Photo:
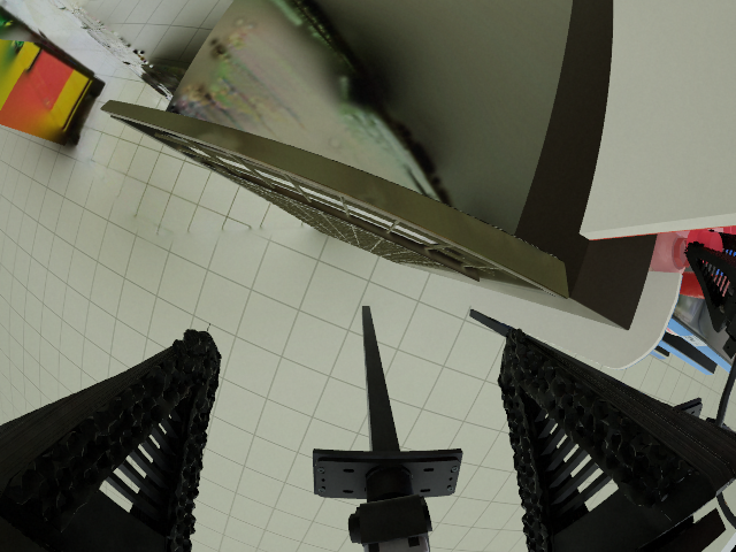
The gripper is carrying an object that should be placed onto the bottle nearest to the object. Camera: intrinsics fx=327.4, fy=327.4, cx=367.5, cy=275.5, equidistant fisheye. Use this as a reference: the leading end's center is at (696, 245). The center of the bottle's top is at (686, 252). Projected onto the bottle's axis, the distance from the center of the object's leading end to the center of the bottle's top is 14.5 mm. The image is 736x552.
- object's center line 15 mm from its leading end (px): (707, 246)
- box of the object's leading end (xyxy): [686, 226, 705, 264]
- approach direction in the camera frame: [-0.03, -0.07, 1.00]
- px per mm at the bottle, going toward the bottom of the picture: 1.0
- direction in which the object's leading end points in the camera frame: [0.04, -0.14, 0.99]
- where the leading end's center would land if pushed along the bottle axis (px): (685, 245)

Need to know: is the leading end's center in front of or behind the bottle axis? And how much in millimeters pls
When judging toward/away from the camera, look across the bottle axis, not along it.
Can't tell exactly from this view: probably between 5.0 mm in front and 6.0 mm behind. I'd look again from closer, or from another side.

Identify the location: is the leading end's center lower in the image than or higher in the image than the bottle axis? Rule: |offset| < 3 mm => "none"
higher

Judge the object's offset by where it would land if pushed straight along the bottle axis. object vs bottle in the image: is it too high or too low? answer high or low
high
